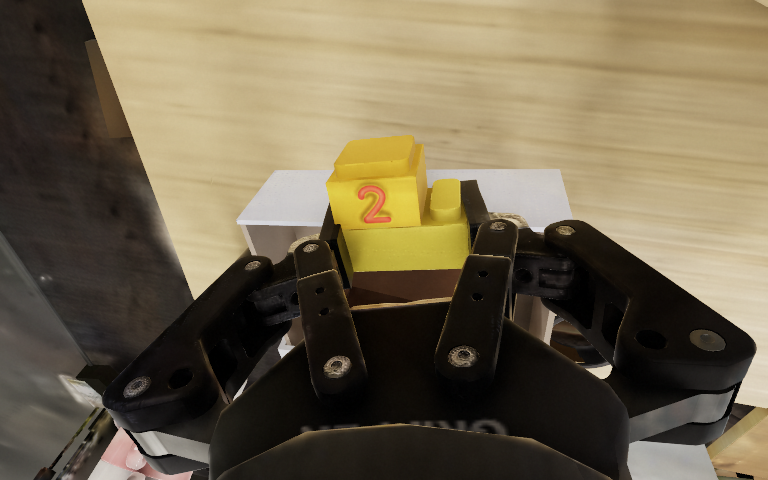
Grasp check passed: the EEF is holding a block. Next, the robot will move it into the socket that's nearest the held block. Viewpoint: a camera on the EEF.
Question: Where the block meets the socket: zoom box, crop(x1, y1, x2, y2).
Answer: crop(110, 20, 510, 420)
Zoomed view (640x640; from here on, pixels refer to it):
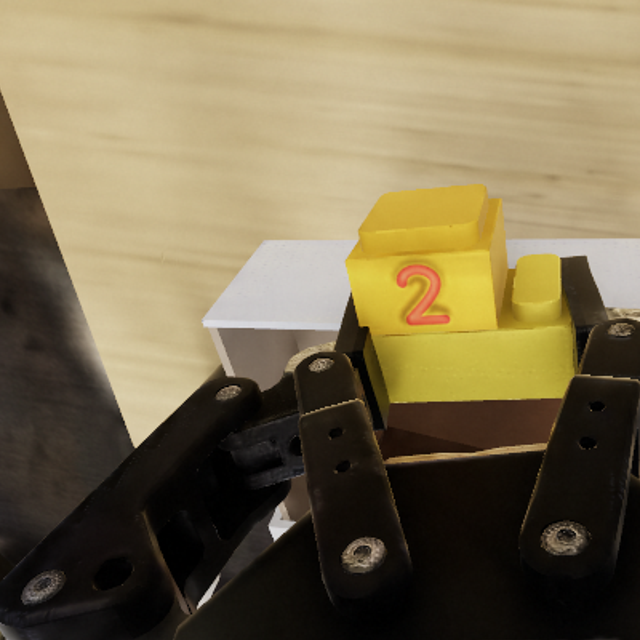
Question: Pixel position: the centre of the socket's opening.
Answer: (452, 485)
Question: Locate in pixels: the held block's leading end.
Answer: (480, 364)
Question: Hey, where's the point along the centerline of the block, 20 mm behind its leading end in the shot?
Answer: (471, 295)
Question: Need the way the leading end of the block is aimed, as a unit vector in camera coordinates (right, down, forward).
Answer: [0.14, 0.85, 0.51]
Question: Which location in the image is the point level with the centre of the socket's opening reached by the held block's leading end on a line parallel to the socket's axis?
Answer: (452, 472)
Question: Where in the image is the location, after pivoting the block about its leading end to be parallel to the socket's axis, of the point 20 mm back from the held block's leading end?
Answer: (496, 302)
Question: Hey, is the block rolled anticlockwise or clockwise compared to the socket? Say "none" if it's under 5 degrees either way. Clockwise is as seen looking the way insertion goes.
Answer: none
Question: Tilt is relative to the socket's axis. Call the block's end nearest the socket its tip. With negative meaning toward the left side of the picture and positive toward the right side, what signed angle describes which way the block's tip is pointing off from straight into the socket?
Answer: +18°
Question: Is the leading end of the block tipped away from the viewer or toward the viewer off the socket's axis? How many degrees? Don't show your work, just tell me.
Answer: 6 degrees toward
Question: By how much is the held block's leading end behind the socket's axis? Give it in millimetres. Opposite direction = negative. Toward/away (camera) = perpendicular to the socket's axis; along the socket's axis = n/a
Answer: +4.8
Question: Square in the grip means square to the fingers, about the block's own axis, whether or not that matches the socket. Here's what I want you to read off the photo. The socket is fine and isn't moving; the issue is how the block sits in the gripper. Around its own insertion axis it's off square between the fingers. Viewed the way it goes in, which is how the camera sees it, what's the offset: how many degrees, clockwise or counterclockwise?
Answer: 7 degrees clockwise
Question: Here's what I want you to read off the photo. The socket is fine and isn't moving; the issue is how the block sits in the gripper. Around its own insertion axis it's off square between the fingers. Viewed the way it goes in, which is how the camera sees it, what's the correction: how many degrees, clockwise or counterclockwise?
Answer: 7 degrees counterclockwise
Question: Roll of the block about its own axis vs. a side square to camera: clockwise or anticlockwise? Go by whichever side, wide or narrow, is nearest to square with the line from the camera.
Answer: clockwise
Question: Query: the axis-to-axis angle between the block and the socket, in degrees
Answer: 19
